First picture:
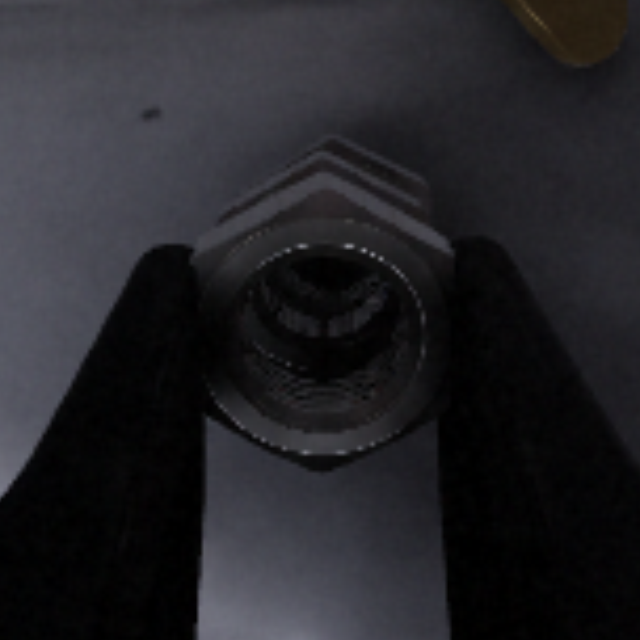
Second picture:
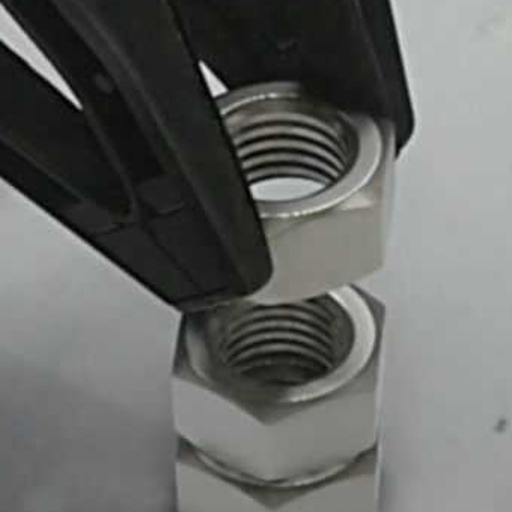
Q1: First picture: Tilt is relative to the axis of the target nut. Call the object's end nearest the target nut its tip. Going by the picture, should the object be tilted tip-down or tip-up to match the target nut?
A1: tip-down
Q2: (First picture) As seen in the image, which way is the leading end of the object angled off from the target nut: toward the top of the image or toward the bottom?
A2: top
